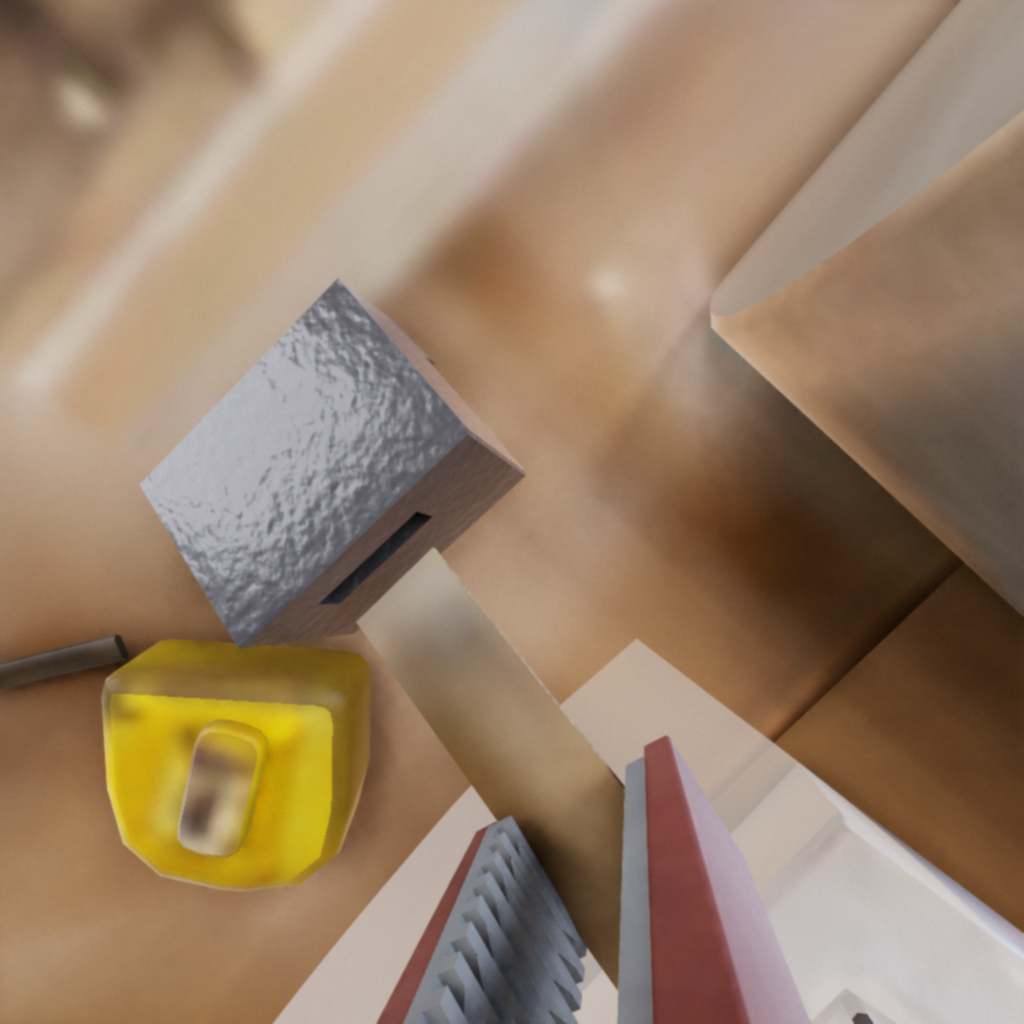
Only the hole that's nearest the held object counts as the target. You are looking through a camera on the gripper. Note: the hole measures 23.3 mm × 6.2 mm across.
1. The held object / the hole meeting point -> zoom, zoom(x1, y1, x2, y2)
zoom(250, 400, 860, 1010)
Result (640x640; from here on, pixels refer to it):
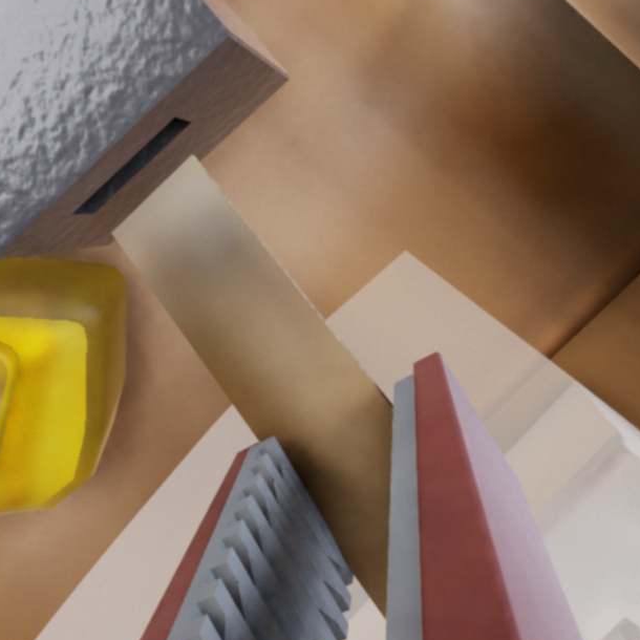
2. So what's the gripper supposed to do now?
Roll the held object 2° clockwise, as seen from its rear end. Move the held object 3.6 mm away from the viewer. Then push it straight in.
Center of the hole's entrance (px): (132, 167)
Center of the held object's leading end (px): (152, 194)
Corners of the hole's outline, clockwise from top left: (71, 214), (174, 117), (191, 122), (93, 213)
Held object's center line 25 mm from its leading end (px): (253, 328)
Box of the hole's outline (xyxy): [71, 117, 191, 214]
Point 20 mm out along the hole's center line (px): (204, 266)
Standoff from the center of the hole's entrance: 6.9 mm
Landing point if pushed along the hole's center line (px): (127, 160)
